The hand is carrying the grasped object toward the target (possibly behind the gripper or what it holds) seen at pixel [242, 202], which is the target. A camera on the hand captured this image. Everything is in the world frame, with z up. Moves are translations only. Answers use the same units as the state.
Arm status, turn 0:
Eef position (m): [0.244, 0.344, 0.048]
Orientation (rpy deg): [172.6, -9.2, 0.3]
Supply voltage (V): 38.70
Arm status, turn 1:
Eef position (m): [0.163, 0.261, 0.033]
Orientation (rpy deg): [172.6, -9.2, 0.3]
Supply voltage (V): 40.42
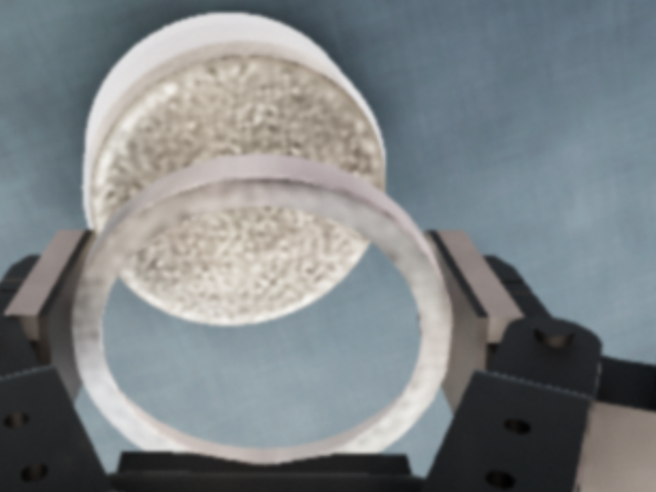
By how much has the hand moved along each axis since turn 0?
[-0.081, -0.083, -0.015]
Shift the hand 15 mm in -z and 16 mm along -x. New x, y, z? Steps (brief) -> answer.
Now at [0.163, 0.261, 0.033]
Move by [-0.016, 0.000, -0.015]
x: 0.163 - 0.016 = 0.147
y: 0.261 + 0.000 = 0.261
z: 0.033 - 0.015 = 0.018
Answer: [0.147, 0.261, 0.018]
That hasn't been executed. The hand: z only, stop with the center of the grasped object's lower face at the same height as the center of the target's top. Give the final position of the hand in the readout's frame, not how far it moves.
[0.163, 0.261, 0.015]
